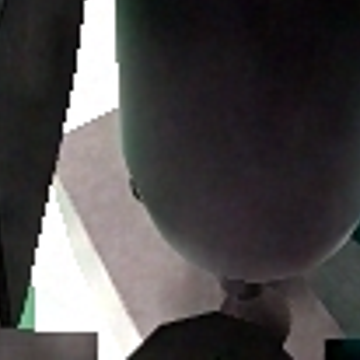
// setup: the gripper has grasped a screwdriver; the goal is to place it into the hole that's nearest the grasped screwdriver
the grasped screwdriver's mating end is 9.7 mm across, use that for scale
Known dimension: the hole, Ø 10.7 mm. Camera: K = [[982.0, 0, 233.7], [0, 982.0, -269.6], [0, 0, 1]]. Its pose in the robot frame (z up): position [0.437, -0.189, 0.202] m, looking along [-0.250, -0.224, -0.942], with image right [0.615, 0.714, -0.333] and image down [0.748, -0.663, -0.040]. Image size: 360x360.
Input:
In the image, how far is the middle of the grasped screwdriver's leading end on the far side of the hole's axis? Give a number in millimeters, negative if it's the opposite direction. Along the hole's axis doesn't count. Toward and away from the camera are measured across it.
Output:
6.7
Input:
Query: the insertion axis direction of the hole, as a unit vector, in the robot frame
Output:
[0.63, -0.60, -0.49]
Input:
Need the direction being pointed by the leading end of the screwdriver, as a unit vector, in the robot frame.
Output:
[0.45, -0.70, -0.55]
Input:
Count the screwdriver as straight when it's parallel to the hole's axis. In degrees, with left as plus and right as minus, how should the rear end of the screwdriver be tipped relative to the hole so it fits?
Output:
+7.7°
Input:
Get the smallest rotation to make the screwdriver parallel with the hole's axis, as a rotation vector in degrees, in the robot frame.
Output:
[1, -7, 10]
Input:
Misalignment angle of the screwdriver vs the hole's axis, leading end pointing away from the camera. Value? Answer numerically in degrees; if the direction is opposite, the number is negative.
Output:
9.2
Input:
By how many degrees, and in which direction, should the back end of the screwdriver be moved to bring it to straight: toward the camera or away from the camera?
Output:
9.2°, away from the camera
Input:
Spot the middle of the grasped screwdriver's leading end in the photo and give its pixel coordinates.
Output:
[244, 270]
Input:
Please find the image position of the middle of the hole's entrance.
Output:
[254, 320]
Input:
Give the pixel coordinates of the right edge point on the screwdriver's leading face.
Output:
[271, 266]
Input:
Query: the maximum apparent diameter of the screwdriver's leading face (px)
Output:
57 px
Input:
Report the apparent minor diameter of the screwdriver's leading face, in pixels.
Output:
55 px
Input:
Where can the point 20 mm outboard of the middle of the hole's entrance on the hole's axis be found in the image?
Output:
[236, 225]
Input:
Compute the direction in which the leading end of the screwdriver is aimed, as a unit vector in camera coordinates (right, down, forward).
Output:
[-0.04, 0.83, 0.56]
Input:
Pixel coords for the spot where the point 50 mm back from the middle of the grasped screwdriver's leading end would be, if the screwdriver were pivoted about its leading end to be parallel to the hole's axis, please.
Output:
[196, 8]
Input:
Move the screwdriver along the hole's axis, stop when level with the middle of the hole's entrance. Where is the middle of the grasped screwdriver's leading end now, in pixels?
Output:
[245, 276]
